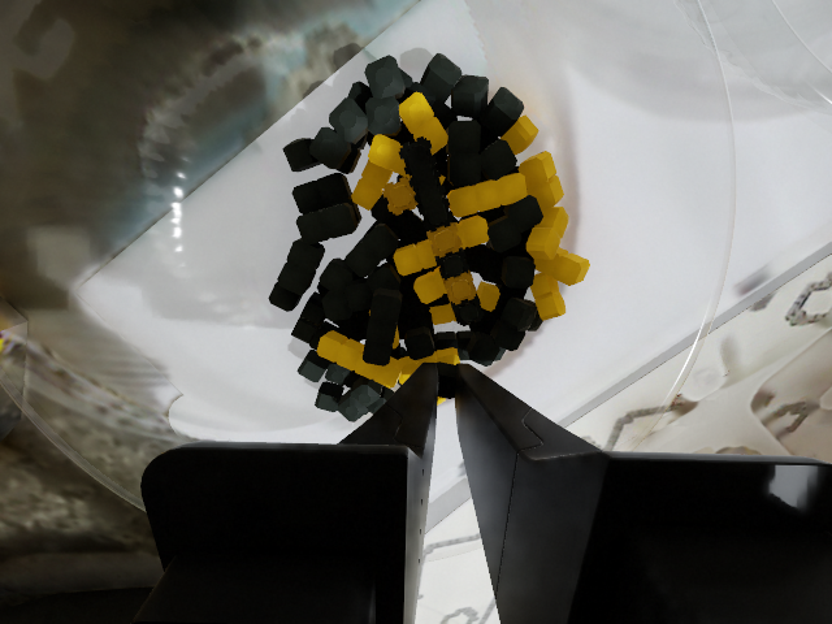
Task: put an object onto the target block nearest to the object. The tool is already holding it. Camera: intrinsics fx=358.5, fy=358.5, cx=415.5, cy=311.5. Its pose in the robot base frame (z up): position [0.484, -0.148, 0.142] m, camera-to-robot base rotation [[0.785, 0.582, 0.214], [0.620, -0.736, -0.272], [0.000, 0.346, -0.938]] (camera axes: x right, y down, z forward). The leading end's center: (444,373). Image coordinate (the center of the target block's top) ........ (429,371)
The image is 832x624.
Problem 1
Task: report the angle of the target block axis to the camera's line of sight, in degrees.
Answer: 29.7°

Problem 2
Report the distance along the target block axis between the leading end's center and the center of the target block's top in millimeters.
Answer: 3.3 mm

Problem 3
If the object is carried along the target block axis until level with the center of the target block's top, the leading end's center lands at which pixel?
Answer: (443,368)

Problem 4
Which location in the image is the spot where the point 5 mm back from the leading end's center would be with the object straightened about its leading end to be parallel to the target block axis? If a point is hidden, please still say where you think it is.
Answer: (445,382)

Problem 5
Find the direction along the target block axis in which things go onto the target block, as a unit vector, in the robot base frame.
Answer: [0.00, 0.00, -1.00]

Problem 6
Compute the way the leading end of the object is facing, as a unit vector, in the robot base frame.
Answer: [-0.08, 0.12, -0.99]

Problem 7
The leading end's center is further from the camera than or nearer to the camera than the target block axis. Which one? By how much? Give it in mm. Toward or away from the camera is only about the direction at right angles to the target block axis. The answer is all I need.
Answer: Nearer, 0.5 mm

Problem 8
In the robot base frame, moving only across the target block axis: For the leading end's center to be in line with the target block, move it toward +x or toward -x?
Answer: -x

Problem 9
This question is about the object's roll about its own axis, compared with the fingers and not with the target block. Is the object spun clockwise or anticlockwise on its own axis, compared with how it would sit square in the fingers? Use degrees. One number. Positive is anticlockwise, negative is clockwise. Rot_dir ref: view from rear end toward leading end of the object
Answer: -12.5

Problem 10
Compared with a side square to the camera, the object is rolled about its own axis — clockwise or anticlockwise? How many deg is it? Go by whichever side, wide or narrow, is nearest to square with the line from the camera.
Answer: Clockwise, 20.6°

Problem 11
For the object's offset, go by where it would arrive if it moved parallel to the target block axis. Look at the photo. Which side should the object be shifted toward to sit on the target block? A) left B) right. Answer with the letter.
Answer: A

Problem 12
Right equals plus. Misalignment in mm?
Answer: 4.7 mm

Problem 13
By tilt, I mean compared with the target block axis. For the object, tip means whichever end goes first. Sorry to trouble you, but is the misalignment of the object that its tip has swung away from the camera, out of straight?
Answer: No

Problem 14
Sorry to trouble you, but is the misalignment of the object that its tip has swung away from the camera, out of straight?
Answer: No

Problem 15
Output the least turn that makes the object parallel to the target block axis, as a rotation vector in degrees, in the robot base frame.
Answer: [-7, -5, 0]

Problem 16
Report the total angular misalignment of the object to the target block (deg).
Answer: 8.4°
